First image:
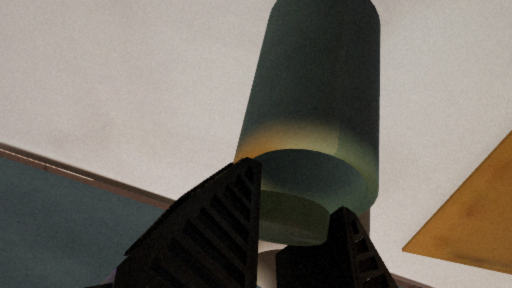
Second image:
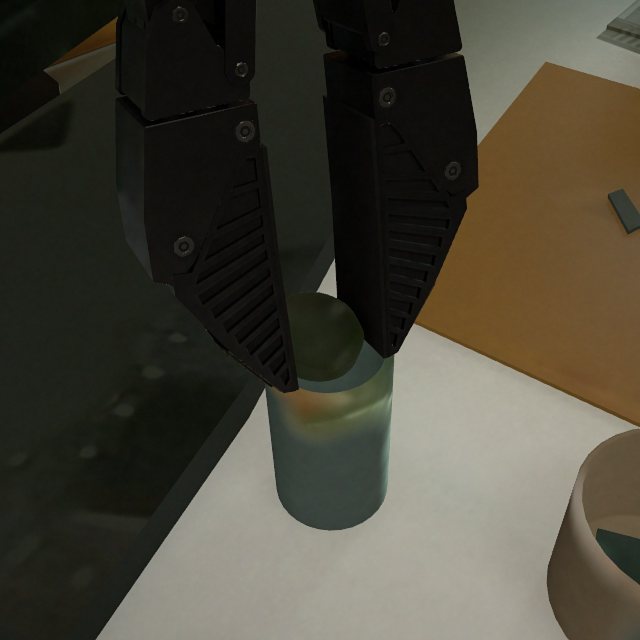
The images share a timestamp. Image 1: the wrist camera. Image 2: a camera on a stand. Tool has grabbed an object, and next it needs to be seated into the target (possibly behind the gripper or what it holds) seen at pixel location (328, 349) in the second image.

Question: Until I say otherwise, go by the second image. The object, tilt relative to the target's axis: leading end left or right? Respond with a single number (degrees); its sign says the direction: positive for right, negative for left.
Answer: -14
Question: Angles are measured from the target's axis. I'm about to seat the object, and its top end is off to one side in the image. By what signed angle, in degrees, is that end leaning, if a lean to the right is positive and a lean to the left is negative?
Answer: 14°
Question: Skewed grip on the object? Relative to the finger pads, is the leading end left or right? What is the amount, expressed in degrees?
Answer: 7° left
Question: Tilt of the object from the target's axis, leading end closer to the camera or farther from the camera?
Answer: farther
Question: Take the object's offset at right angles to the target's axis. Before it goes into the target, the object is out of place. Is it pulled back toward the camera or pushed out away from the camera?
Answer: Pulled back
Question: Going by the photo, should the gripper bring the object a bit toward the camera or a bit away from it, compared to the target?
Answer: A bit away from the camera, 4.1 mm.
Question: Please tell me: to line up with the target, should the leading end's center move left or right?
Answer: right
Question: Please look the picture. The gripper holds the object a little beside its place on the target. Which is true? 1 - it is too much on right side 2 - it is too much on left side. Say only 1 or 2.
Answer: 2
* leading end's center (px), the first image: (277, 205)
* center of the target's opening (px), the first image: (302, 188)
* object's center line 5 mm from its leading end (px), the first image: (273, 225)
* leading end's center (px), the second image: (312, 342)
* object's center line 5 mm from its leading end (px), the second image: (316, 332)
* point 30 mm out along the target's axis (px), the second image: (325, 269)
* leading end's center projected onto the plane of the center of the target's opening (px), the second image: (313, 360)
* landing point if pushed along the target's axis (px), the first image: (281, 181)
